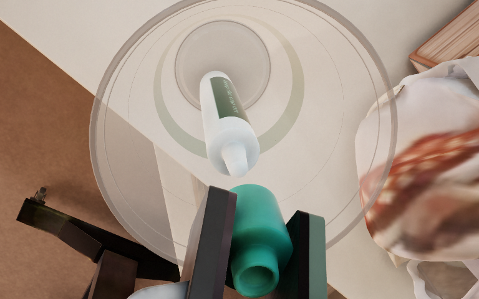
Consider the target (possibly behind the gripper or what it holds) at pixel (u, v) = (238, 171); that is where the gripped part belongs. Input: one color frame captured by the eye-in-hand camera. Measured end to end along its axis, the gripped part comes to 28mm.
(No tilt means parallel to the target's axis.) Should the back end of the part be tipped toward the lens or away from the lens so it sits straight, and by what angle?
Toward the lens, 3.4°

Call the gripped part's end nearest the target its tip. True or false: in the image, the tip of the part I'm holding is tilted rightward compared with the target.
True

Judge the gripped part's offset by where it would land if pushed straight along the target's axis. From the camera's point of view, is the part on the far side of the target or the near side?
The far side

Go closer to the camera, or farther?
Closer.
